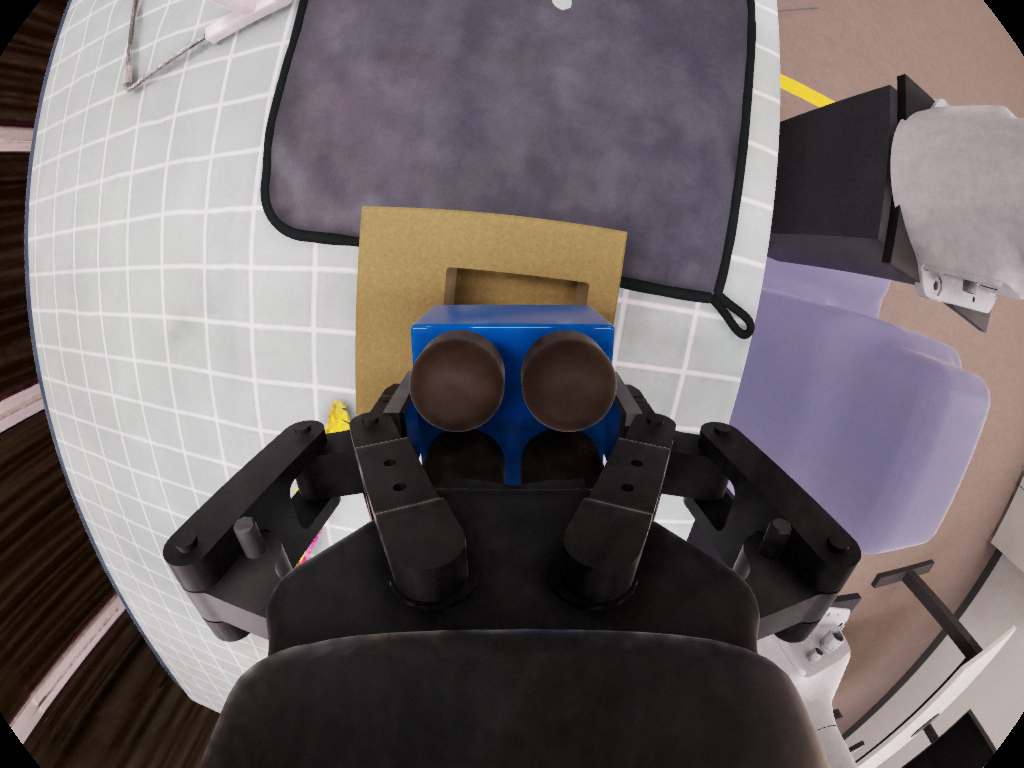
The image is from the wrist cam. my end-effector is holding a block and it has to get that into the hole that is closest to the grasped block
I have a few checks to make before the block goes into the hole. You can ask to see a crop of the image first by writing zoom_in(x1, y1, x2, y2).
zoom_in(350, 170, 700, 520)
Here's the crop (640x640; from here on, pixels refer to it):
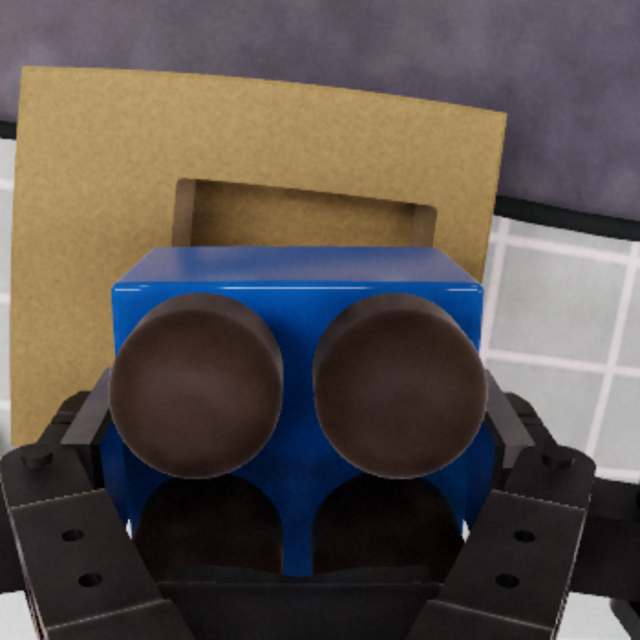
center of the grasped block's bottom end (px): (296, 385)
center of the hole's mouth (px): (293, 317)
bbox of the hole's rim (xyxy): [159, 177, 438, 448]
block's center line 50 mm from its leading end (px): (297, 488)
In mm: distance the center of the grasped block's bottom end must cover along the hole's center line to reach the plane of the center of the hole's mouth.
Hard to tell when looking along the axis: roughly 20 to 40 mm. A look from the side would help.
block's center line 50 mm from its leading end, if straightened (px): (294, 484)
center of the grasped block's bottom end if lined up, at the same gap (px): (292, 345)
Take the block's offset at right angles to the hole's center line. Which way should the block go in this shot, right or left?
It should go left.
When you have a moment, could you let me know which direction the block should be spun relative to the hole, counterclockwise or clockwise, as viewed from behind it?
Clockwise
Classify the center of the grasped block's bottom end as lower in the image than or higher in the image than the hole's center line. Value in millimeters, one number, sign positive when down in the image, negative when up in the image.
8.9
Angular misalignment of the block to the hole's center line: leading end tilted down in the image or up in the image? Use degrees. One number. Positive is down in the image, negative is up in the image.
-0.8
